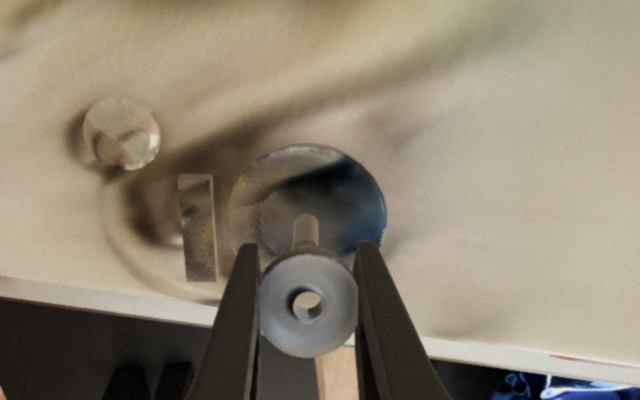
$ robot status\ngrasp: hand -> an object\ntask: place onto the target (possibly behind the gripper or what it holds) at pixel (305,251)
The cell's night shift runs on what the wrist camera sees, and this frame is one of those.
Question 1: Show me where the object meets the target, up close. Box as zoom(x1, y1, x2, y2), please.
zoom(220, 240, 360, 380)
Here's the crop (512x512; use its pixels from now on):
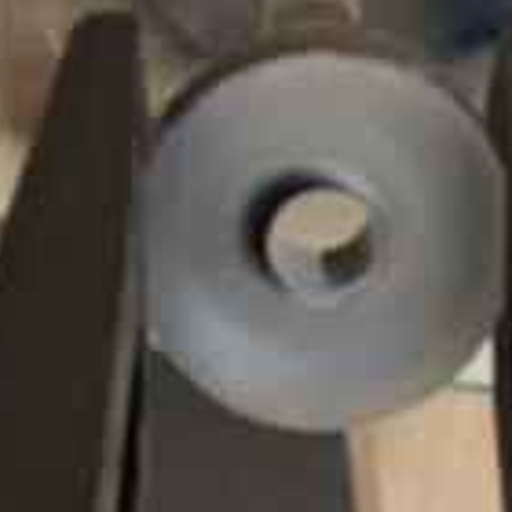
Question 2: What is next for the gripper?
Swing the object's rear end 2° to the left and 18° further from the camera, pivoting on its leading end. Shift the object 0.6 mm to the left and 8.0 mm nearer to the camera. Then push it straight on.
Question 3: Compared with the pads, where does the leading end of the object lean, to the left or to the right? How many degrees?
0°
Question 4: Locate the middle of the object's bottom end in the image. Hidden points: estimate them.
(319, 199)
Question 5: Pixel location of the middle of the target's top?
(311, 40)
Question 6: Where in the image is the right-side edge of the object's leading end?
(499, 201)
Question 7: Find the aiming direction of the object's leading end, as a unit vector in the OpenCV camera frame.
[-0.06, -0.13, 0.99]
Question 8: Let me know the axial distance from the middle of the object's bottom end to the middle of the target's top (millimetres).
4.3 mm
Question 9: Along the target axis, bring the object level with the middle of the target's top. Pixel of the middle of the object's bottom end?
(319, 157)
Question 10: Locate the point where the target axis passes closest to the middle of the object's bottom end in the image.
(310, 79)
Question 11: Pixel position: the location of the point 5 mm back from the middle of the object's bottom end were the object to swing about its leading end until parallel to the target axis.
(318, 251)
